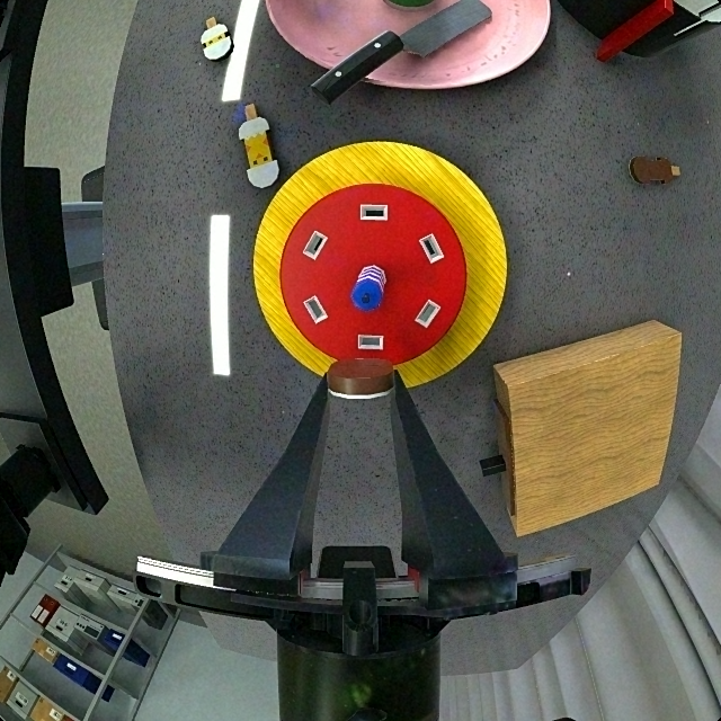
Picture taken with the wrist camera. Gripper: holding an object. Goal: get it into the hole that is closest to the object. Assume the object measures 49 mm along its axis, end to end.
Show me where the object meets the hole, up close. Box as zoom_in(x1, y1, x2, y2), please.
zoom_in(300, 300, 420, 420)
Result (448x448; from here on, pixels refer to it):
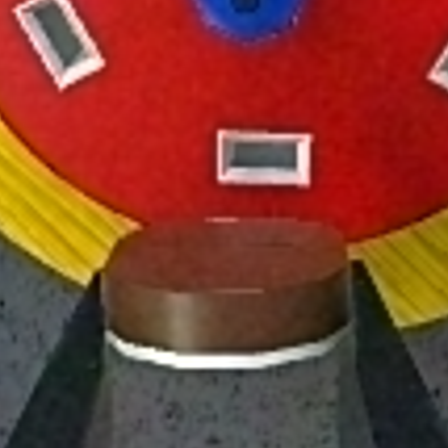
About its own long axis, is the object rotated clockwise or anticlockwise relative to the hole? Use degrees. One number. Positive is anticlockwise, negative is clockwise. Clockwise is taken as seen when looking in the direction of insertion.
+3
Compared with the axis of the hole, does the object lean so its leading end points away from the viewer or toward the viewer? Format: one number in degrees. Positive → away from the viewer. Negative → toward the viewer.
+9
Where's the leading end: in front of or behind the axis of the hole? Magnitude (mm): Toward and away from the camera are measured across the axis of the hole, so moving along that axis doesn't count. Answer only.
Behind, 0.8 mm
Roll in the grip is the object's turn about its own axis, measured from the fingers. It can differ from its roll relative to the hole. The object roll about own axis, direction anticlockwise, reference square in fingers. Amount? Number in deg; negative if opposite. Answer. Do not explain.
+3
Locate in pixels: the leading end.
(238, 223)
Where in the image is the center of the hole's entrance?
(263, 158)
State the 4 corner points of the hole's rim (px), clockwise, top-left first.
(225, 138), (303, 141), (301, 178), (224, 175)
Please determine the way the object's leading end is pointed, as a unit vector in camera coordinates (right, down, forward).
[0.04, -0.21, 0.98]
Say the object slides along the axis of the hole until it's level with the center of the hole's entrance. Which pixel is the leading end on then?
(249, 161)
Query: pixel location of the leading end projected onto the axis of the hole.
(254, 220)
